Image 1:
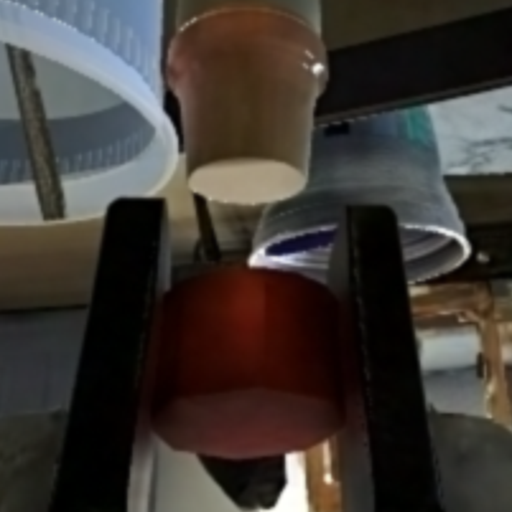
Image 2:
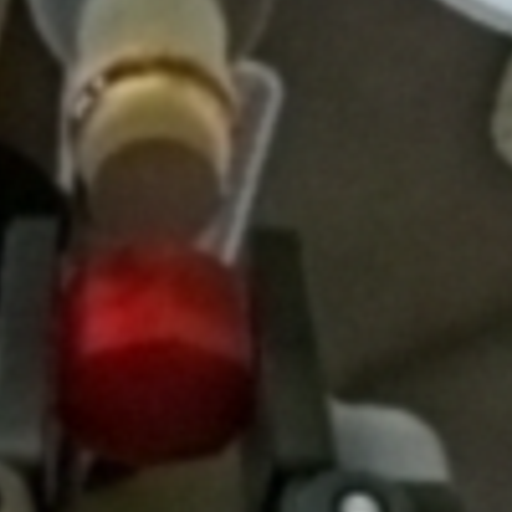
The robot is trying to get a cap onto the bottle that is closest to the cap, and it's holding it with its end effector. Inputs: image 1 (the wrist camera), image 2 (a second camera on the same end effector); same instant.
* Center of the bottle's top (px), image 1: (247,182)
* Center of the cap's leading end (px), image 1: (248,314)
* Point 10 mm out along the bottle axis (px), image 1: (246,246)
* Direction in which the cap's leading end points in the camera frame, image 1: [-0.04, -0.74, 0.67]
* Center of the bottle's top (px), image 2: (155,196)
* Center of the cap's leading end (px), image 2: (154,313)
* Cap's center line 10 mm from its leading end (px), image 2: (155,377)
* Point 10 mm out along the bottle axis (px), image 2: (156,234)
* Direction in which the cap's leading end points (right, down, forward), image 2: [0.01, -0.71, 0.70]
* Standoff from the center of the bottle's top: 20.9 mm
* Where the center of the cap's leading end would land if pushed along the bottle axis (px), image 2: (152,225)
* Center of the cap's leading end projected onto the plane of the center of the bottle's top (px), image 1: (249,170)
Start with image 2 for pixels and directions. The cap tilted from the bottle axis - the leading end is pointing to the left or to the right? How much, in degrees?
1° right
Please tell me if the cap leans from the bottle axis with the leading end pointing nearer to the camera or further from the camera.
Nearer
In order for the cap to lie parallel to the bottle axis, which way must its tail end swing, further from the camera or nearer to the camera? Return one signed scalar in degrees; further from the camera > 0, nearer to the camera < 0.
-13
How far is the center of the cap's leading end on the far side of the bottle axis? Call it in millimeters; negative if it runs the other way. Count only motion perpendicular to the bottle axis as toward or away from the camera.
4.7
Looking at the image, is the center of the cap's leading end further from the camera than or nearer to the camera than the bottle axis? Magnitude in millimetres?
4.7 mm further
